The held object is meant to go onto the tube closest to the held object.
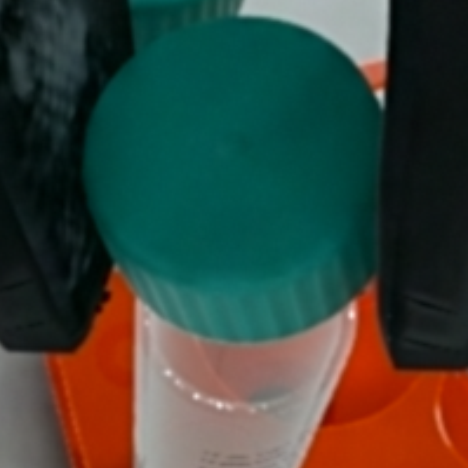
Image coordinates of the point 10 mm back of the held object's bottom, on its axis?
(233, 147)

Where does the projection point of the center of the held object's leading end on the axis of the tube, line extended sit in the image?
(252, 286)

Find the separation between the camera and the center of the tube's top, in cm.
11.3 cm

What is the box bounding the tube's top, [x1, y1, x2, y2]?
[135, 208, 356, 418]

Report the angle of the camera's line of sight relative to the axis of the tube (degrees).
19.5°

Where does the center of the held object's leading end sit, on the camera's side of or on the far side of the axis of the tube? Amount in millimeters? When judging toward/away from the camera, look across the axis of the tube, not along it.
Far side, 6.1 mm

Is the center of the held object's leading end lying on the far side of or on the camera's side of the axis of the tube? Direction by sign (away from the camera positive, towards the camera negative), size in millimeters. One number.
+6.1

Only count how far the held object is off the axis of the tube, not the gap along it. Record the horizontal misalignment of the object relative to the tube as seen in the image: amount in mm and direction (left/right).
1.2 mm left

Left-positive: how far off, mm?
1.2 mm

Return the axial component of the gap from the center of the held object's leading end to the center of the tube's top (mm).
5.2 mm

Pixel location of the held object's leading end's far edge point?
(279, 80)

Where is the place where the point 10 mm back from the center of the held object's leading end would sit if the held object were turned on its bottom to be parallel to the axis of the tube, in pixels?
(264, 150)

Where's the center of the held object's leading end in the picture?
(252, 207)

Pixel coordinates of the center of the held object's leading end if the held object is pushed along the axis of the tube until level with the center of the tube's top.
(247, 233)

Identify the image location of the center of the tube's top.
(247, 310)

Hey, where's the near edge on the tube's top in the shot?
(224, 416)

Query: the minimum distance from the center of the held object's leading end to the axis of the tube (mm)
6.2 mm
